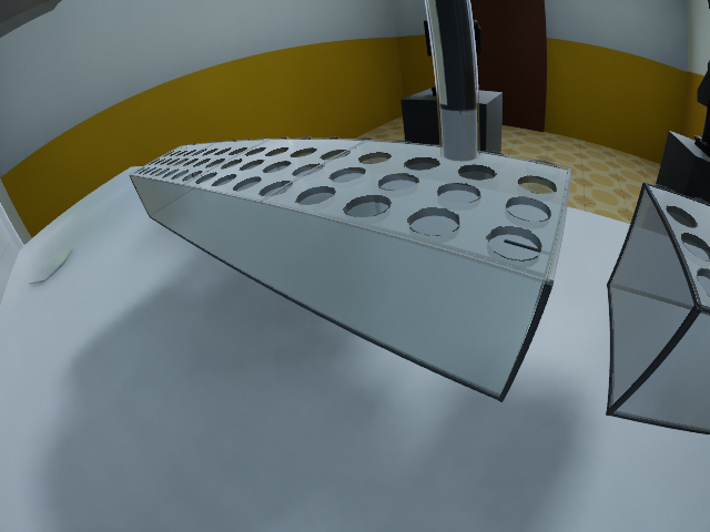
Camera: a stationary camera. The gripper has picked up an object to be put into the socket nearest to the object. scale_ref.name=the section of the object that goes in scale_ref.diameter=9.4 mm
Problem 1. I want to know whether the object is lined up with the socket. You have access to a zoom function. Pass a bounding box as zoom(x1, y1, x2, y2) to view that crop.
zoom(280, 0, 580, 300)
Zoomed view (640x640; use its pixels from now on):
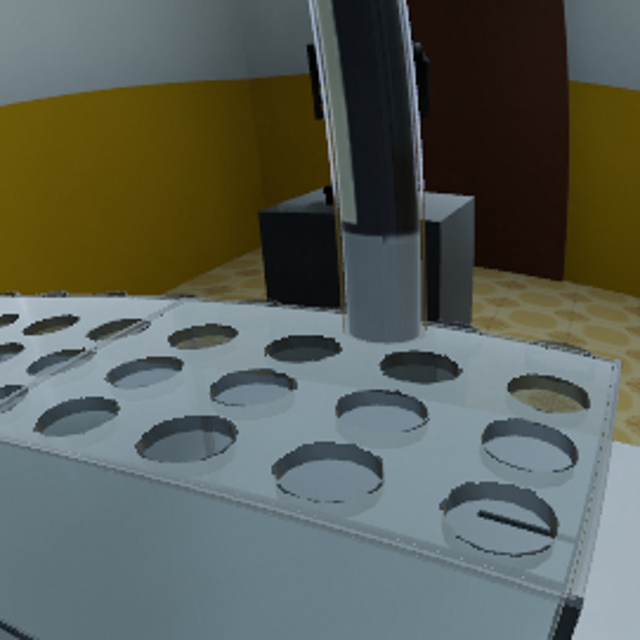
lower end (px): (384, 330)
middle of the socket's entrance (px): (381, 411)
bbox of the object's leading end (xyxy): [343, 317, 425, 345]
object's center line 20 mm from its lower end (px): (375, 154)
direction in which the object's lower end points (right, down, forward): [0.17, 0.76, 0.63]
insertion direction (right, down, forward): [0.15, 0.76, 0.63]
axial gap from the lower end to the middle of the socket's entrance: 0.011 m
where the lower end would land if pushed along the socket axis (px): (383, 417)

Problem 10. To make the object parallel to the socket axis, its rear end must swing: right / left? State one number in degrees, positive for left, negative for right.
-1

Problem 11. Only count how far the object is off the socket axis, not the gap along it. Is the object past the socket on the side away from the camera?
No

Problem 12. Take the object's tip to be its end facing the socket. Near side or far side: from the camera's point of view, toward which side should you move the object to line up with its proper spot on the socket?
Far side
